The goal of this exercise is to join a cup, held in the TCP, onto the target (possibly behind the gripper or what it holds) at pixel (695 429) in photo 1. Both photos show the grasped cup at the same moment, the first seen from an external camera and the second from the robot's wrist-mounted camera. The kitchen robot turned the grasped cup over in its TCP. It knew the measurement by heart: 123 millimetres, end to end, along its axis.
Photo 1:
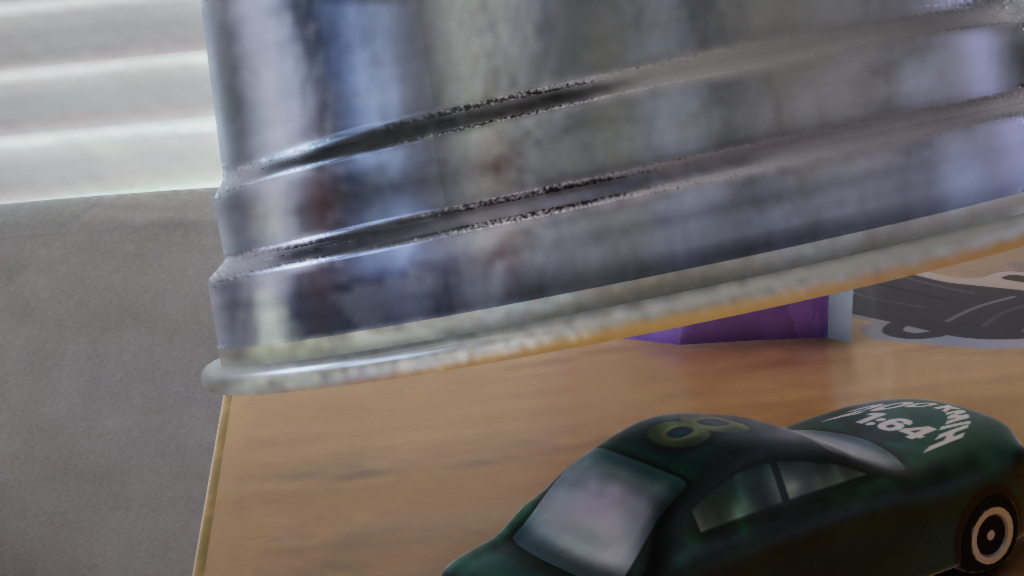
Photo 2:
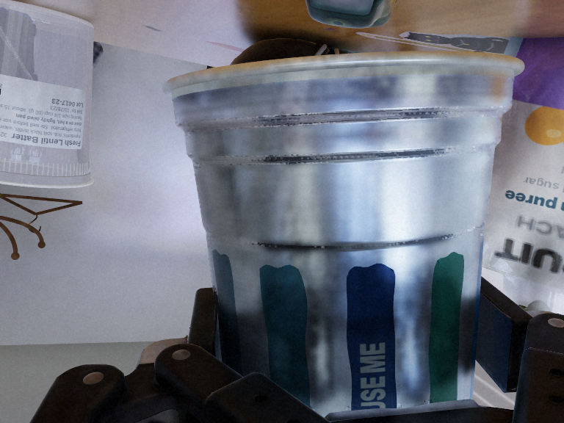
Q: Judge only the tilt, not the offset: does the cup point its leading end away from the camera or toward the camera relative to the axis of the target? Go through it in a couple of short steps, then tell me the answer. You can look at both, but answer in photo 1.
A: If it were straight, the cup would be seen about 75° from end-on
It's seen about 86° from end-on
Its back end leans 86 - 75 = 11° away from the camera, so its leading end points toward the camera
So: Toward
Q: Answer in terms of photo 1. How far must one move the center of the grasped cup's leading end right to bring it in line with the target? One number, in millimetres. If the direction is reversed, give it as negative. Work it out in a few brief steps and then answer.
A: Leading end at [657, 295], target at [695, 429]
Gap along the axis ≈ 14.9 mm
Pushed straight on, it lands at [667, 428]
Its miss has a component of 27.6 px left
Scale that way ≈ 9.38 px/mm
Offset = 27.6 / 9.38 = 2.9 mm
So: 2.9
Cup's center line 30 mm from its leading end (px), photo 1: [600, 13]
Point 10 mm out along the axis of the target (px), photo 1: [689, 339]
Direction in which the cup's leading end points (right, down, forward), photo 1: [0.20, 0.98, 0.05]
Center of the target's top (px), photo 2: [339, 24]
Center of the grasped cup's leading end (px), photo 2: [336, 78]
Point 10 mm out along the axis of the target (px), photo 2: [331, 60]
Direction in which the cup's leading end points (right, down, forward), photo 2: [-0.05, -0.99, -0.15]
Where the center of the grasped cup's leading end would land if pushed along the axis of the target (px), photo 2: [346, 23]
